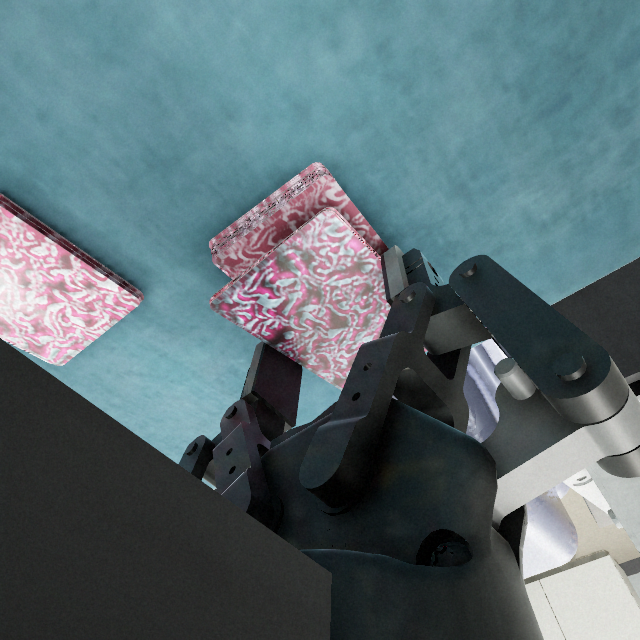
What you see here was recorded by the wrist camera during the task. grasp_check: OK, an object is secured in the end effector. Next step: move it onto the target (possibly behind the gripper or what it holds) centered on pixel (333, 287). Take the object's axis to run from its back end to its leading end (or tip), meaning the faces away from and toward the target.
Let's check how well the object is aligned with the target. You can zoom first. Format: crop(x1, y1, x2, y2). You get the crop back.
crop(170, 50, 530, 410)
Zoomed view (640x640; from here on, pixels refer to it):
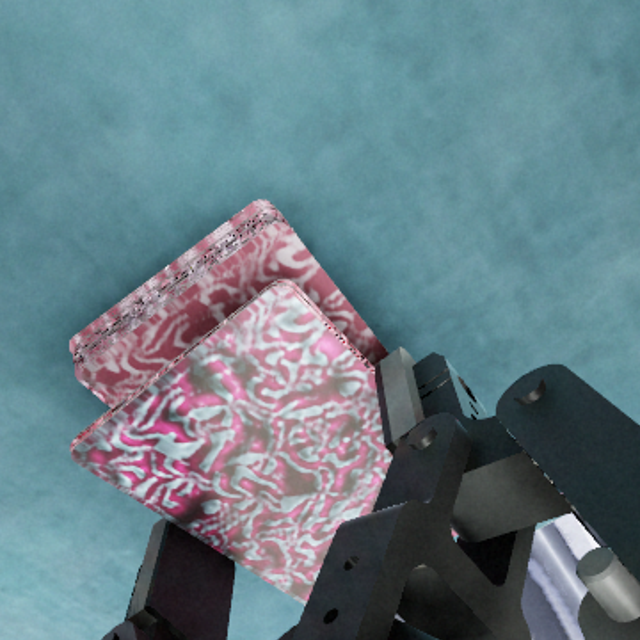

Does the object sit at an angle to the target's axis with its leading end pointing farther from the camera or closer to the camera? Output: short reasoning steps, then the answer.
If it were straight, the object would be seen about 43° from end-on
It's seen about 46° from end-on
Its back end leans 46 - 43 = 3° farther from the camera, so its leading end points closer to the camera
Answer: Closer

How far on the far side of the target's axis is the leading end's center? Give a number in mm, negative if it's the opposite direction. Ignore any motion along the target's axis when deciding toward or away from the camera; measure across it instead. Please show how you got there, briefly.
Leading end at [303, 475], target at [290, 421]
Gap along the axis ≈ 20.7 mm
Pushed straight on, it lands at [289, 419]
Its miss has a component of 1.7 px closer to the camera
Scale that way ≈ 3.13 px/mm
Offset = 1.7 / 3.13 = 0.5 mm
Answer: -0.5

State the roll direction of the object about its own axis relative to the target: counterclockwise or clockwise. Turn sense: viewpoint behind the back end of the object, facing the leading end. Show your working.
Across its leading end, its midline runs from [208, 538] to [410, 405]
Matched to the target, that would run from [204, 536] to [413, 408]
So it's rolled about 3° counterclockwise
Answer: Counterclockwise

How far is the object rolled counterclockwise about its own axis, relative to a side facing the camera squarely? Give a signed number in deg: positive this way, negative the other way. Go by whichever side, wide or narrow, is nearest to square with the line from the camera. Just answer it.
27

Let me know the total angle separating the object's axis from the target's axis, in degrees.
3°
